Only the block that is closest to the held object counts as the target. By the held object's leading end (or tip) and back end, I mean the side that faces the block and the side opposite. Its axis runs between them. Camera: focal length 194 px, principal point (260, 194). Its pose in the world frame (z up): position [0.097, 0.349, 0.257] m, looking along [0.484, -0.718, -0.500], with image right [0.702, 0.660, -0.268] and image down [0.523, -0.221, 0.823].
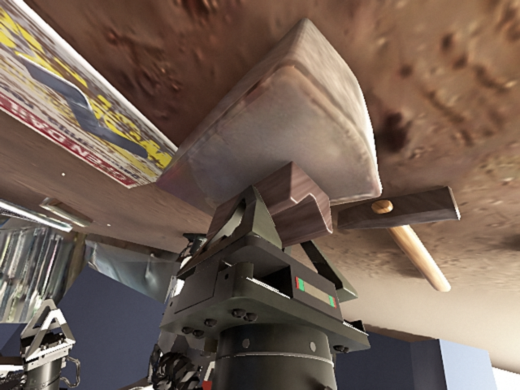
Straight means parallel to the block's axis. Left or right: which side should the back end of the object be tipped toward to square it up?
Left
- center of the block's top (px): (243, 190)
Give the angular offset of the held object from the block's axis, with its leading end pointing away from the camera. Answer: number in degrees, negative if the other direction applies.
+10.9
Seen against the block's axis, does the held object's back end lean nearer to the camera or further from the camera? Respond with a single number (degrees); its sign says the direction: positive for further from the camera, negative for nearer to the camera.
-10.9
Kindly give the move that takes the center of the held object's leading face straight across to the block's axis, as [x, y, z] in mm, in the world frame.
[-15.1, -25.3, 0.0]
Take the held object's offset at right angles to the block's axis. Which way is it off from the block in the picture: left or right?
Right
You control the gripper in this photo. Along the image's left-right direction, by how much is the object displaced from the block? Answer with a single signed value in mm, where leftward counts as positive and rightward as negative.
-26.4 mm
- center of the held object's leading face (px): (267, 201)
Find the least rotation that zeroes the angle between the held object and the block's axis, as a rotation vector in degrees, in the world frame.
[12, 2, 0]
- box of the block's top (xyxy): [160, 74, 377, 226]
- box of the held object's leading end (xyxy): [216, 159, 329, 228]
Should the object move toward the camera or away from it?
away
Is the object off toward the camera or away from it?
toward
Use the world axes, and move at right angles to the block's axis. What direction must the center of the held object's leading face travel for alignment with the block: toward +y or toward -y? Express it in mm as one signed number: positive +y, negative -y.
-25.3
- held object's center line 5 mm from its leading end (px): (266, 205)
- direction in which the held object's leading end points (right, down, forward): [0.15, -0.74, 0.65]
